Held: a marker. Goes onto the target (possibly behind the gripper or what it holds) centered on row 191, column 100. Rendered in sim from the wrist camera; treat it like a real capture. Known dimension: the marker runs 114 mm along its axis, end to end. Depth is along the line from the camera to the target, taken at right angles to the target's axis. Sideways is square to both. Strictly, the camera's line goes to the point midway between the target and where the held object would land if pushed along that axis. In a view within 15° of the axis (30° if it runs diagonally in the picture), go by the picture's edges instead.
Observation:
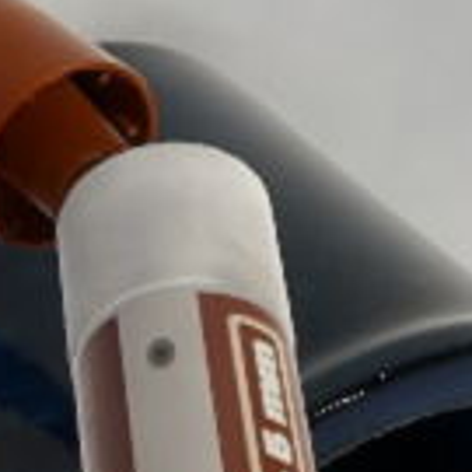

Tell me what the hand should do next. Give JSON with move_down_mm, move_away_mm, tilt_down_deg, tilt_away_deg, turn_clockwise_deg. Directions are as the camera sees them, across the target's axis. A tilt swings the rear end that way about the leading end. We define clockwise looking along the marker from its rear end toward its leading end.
{"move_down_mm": 1.8, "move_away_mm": -0.8, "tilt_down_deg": -25, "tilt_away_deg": 12, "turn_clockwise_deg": 0}

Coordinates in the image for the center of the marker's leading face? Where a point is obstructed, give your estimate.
(163, 221)

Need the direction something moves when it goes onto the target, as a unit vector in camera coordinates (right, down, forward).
[-0.46, -0.61, 0.65]

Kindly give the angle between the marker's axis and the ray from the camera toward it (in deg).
43

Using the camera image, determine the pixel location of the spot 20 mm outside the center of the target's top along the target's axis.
(232, 318)

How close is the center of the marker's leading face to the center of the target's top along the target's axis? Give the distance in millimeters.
7 mm

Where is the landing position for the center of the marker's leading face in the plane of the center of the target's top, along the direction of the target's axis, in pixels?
(119, 180)

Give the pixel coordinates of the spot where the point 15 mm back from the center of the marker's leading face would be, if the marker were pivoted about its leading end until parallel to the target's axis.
(265, 319)
